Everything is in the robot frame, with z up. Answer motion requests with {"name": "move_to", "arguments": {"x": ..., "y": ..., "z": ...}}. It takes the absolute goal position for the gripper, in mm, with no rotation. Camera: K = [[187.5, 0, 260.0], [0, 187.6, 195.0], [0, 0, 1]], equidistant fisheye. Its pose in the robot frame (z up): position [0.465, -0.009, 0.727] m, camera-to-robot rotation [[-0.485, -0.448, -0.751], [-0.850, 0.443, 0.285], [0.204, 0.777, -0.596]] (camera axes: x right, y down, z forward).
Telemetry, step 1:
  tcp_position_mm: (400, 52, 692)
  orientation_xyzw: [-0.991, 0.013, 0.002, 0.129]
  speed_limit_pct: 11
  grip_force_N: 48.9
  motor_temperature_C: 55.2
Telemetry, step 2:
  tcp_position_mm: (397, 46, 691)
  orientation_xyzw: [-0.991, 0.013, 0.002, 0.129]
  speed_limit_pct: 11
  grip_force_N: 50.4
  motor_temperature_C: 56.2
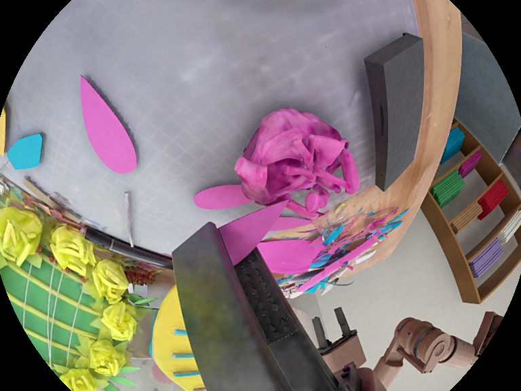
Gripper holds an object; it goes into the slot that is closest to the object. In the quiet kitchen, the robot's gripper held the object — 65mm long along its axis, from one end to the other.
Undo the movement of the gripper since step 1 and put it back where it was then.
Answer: {"name": "move_to", "arguments": {"x": 400, "y": 52, "z": 692}}
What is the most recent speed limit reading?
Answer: 11%
